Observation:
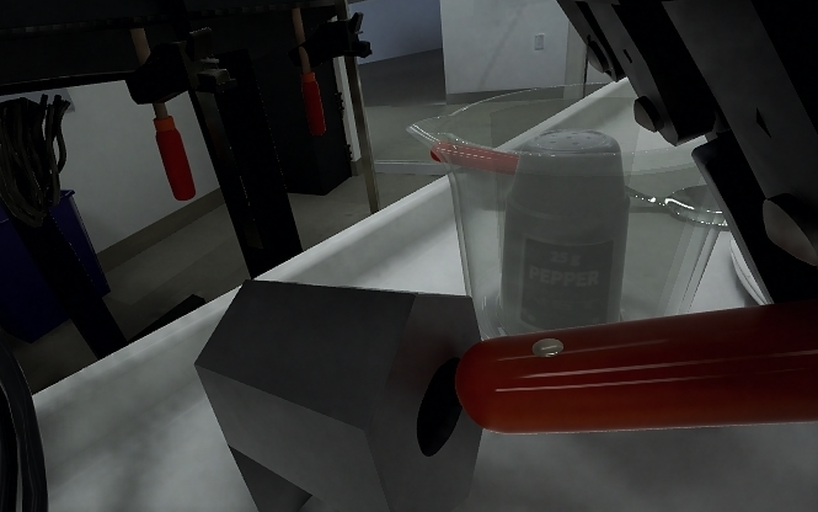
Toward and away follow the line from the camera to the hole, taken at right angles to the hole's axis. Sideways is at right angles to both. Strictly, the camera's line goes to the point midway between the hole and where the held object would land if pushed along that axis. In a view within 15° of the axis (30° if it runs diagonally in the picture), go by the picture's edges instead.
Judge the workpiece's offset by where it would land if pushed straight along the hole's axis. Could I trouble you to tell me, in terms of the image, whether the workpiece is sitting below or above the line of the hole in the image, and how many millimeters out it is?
Above, 3.4 mm

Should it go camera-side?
Yes.

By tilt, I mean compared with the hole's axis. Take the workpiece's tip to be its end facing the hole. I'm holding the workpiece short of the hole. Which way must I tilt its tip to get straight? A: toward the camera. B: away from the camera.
B

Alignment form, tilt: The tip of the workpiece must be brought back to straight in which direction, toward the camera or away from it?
The tip must be brought back 6.4° away from the camera.

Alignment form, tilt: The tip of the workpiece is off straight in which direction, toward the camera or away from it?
The tip is off straight by 6.4° toward the camera.

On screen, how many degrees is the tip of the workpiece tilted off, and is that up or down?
16.8°, down
